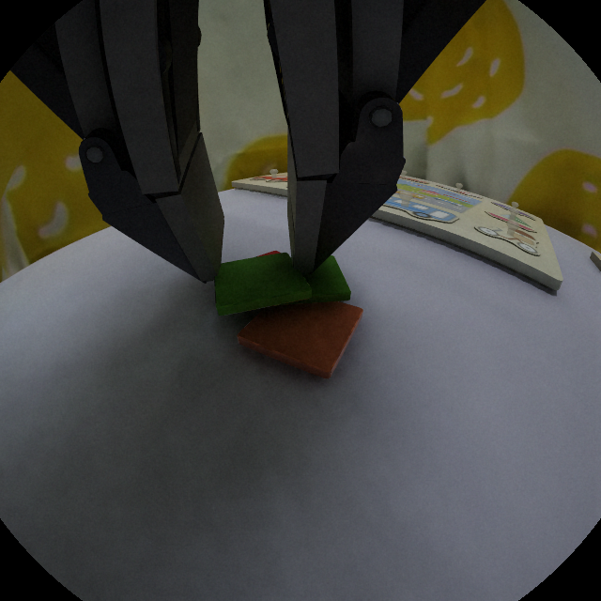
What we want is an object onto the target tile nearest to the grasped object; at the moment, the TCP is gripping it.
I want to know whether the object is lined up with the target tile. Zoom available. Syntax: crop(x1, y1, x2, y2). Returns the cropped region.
crop(140, 170, 490, 520)
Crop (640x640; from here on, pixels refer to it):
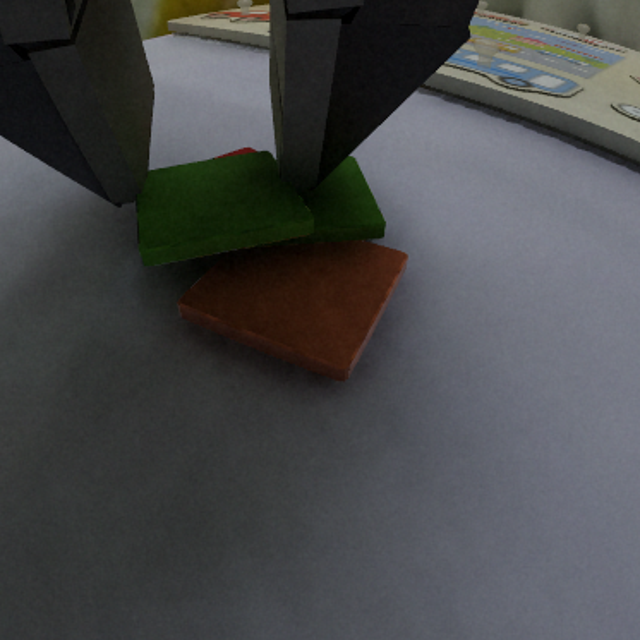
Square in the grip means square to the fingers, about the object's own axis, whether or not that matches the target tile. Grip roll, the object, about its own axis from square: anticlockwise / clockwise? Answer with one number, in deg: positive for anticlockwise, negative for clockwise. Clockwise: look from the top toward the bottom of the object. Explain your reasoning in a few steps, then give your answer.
Across its bottom, its midline runs from [139, 222] to [289, 194]
Square in the fingers, that would run from [140, 213] to [293, 201]
So it's rolled about 12° anticlockwise
So: 12
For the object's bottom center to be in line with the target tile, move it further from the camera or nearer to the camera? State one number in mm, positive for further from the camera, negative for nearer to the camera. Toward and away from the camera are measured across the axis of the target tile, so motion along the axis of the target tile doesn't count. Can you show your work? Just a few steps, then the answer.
Bottom at [215, 207], target tile at [297, 188]
Gap along the axis ≈ 0.3 mm
Pushed straight on, it lands at [215, 209]
Its miss has a component of 15.2 px nearer to the camera
Scale that way ≈ 2.93 px/mm
Offset = 15.2 / 2.93 = 5.2 mm
So: 5.2
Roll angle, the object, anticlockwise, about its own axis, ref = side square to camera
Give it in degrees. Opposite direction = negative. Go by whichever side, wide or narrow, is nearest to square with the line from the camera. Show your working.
Across its bottom, its midline runs from [139, 222] to [289, 194]
Square to the camera, that would run from [139, 218] to [291, 197]
So it's rolled about 6° anticlockwise
So: 6
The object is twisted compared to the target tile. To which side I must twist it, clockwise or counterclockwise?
Clockwise
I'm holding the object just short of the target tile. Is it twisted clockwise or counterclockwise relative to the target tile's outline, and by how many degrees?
Counterclockwise, 12 degrees.
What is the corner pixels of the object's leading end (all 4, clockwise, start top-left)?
[137, 186], [270, 163], [315, 234], [142, 269]
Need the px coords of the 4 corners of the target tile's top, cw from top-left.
[226, 161], [354, 154], [388, 224], [221, 235]
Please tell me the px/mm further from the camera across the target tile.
2.8
